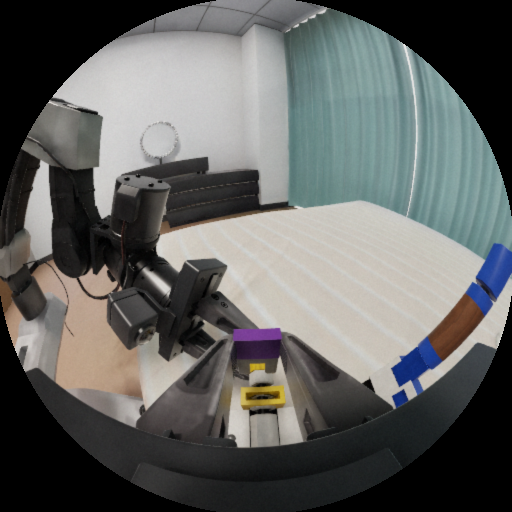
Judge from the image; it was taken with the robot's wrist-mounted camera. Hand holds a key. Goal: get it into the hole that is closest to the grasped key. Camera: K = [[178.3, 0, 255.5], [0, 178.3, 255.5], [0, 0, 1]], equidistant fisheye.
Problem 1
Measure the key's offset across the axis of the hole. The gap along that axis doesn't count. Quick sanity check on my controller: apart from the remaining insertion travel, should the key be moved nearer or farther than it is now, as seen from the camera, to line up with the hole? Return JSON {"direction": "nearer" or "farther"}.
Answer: {"direction": "nearer"}
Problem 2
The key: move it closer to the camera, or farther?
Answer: Closer
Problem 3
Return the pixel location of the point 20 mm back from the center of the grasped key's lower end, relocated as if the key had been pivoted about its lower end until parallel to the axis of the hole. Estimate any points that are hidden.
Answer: (257, 360)
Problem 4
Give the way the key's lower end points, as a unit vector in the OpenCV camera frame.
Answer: [0.01, 0.91, 0.42]
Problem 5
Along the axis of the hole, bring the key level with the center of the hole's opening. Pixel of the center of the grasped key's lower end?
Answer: (257, 382)
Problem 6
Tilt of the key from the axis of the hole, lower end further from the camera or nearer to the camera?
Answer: Nearer
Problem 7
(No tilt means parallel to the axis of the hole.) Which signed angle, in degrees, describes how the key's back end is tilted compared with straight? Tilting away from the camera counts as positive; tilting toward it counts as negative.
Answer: +6°
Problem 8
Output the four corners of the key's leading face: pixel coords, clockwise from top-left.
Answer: (240, 371), (274, 370), (274, 373), (240, 374)
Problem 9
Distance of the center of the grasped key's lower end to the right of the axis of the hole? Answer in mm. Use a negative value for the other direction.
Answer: -3.5
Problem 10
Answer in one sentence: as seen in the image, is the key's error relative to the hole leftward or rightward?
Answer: Its error is leftward.
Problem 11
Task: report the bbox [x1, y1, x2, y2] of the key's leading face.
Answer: [240, 370, 274, 374]
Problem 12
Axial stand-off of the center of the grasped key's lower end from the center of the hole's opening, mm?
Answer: Hard to tell from nearly end-on: probably 9 to 24 mm. A side view would help.
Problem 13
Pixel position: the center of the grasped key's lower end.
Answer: (257, 373)
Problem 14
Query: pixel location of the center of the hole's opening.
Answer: (262, 395)
